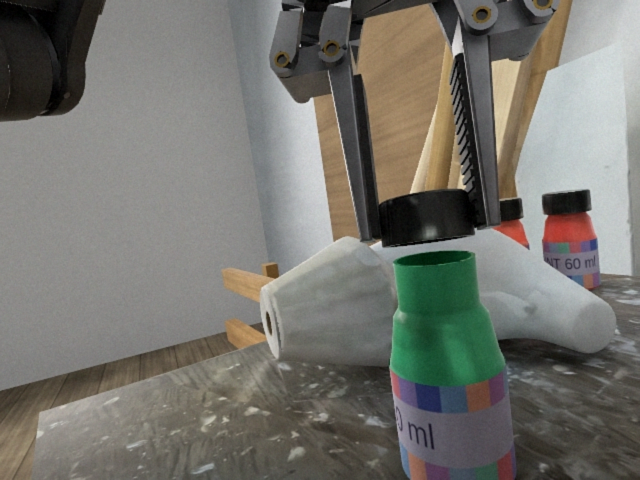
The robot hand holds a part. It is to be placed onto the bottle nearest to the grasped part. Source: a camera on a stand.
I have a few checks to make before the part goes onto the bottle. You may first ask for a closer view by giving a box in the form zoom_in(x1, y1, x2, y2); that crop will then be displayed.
zoom_in(340, 170, 500, 330)
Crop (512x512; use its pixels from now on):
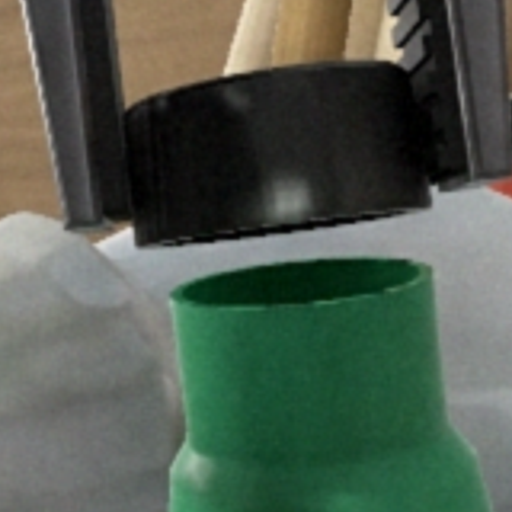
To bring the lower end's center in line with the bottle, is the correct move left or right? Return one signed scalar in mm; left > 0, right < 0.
-1.3
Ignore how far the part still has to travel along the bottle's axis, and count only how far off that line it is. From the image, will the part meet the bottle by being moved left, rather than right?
No
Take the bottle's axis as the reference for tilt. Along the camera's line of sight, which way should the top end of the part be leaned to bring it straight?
Toward the camera
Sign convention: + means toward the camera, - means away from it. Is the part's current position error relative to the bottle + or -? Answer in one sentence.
The error is -.
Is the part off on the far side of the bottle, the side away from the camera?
Yes
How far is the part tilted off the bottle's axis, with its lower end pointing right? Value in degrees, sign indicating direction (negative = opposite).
2
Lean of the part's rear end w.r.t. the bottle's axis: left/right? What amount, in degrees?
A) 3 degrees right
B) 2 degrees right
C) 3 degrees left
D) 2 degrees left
D
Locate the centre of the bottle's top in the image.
(297, 281)
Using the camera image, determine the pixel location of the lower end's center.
(280, 229)
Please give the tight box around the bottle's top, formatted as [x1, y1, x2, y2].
[169, 257, 433, 309]
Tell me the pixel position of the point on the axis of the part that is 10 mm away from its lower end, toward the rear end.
(268, 149)
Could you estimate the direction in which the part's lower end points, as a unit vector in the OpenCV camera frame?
[0.12, 0.99, -0.08]
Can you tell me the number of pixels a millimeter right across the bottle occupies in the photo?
9.4
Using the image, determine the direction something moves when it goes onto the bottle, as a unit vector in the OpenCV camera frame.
[0.14, 0.98, 0.10]
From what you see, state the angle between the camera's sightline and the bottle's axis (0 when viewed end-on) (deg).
80
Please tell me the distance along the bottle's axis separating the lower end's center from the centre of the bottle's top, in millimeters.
3.6
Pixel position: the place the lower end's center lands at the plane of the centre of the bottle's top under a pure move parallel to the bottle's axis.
(283, 258)
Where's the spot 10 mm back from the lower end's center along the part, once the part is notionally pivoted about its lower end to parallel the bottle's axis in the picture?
(270, 149)
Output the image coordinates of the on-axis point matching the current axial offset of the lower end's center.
(294, 249)
